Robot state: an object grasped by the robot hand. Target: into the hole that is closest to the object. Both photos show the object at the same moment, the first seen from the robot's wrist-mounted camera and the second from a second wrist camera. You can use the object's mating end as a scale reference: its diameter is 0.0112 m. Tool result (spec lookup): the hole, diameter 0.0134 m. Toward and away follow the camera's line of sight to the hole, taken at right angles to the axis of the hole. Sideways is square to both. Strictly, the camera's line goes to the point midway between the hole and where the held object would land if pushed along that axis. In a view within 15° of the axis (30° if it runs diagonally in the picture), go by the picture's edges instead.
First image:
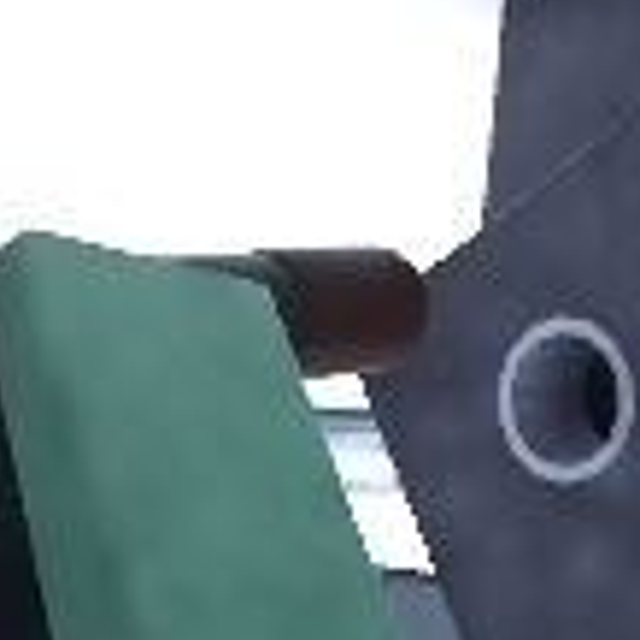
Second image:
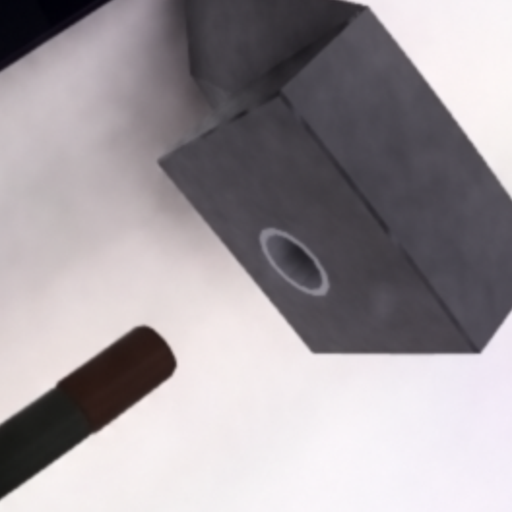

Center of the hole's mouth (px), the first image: (564, 399)
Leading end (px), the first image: (382, 307)
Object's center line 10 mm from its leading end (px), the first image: (321, 312)
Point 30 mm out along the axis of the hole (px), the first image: (363, 418)
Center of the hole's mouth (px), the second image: (293, 262)
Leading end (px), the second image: (159, 347)
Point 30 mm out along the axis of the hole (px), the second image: (179, 377)
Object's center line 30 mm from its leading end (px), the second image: (25, 444)
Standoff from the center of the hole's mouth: 27 mm
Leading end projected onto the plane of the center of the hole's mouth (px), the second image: (258, 250)
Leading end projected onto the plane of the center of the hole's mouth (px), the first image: (560, 302)
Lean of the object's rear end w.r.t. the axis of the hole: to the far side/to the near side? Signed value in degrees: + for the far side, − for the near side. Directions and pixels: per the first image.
-10
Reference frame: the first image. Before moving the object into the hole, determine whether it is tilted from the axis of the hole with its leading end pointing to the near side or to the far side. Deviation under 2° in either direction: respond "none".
Far side
